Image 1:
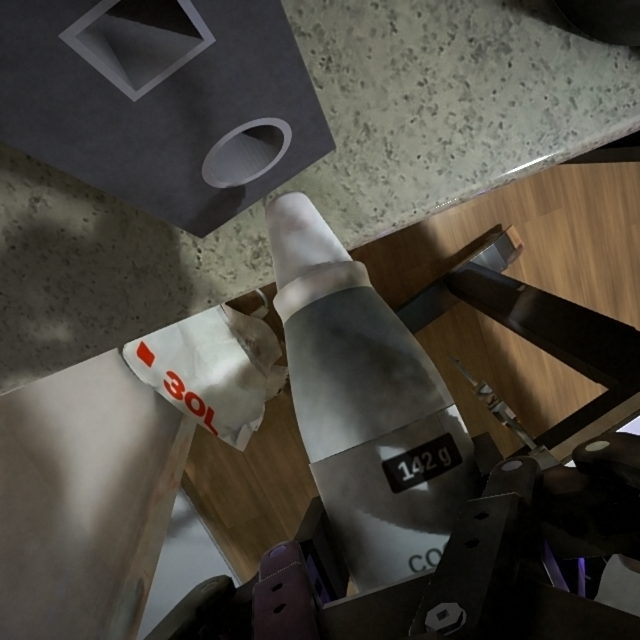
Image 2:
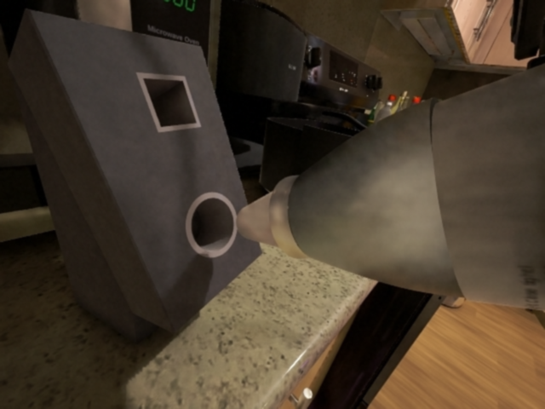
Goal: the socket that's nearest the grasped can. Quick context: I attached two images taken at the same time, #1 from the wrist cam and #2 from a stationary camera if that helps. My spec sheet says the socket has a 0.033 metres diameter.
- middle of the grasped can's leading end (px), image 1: [284, 201]
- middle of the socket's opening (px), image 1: [248, 155]
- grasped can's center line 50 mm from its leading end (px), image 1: [332, 316]
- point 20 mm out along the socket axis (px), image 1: [272, 196]
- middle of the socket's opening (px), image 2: [214, 224]
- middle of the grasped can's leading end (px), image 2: [246, 222]
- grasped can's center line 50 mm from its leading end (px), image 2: [321, 214]
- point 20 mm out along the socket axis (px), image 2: [237, 224]
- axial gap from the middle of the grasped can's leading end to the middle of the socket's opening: 24.4 mm
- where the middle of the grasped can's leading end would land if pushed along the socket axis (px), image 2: [217, 223]
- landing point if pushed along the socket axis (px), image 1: [254, 151]

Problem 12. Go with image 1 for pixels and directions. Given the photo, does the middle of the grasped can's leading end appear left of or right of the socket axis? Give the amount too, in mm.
right, 2.9 mm

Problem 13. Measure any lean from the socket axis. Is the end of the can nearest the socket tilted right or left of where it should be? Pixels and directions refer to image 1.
right

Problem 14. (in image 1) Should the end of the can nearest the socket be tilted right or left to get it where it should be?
left

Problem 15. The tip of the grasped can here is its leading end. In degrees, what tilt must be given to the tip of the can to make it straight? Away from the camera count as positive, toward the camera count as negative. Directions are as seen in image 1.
-7°

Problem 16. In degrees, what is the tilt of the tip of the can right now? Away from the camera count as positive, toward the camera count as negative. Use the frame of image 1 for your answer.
+7°

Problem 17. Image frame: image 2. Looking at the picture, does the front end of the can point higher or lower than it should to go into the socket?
lower

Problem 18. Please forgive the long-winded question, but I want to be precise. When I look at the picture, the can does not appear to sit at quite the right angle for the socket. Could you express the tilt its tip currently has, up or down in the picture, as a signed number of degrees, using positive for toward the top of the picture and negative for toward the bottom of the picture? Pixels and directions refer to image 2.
-4°
